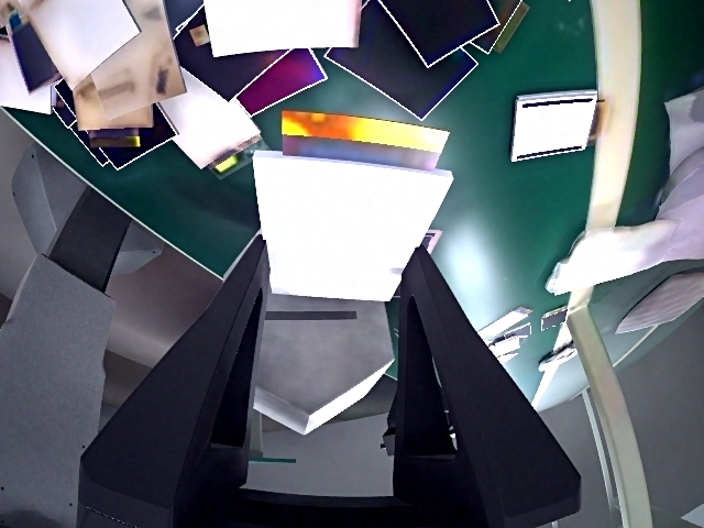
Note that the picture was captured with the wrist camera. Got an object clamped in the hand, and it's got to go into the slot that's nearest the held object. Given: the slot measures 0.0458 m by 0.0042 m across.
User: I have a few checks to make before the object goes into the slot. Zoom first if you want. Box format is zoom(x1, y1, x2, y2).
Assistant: zoom(160, 80, 490, 410)
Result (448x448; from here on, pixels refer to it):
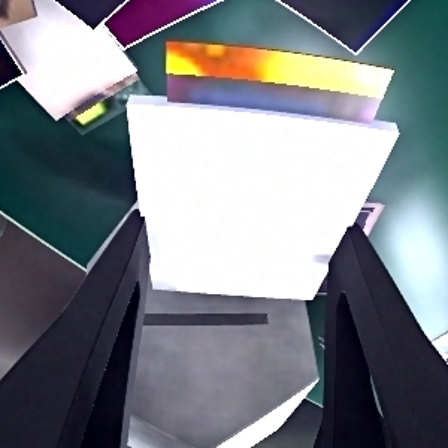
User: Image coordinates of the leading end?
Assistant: (233, 291)
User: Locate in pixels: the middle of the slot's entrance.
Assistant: (196, 319)
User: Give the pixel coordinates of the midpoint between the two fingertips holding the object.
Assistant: (243, 229)
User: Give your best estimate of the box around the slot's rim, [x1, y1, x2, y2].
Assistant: [123, 312, 268, 325]
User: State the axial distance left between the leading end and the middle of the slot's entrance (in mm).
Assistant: 20 mm
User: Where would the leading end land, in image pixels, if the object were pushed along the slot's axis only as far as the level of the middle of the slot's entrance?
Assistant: (225, 325)
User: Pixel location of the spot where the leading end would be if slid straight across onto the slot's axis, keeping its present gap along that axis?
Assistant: (199, 284)
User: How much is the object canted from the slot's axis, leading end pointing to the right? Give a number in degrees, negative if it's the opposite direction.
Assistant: +1
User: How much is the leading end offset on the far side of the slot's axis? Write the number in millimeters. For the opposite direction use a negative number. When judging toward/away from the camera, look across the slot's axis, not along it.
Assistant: 0
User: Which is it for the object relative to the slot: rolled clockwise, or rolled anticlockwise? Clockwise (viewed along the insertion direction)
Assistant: Clockwise
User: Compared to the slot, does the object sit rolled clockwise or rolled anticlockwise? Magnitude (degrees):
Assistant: Clockwise, 6°
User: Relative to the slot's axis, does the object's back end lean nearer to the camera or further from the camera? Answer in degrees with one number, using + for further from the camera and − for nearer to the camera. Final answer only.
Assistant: -6
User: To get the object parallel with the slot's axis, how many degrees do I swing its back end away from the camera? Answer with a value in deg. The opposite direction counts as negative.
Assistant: +6
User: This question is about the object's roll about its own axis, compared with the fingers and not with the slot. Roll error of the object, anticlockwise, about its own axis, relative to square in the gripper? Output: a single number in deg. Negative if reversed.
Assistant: +1
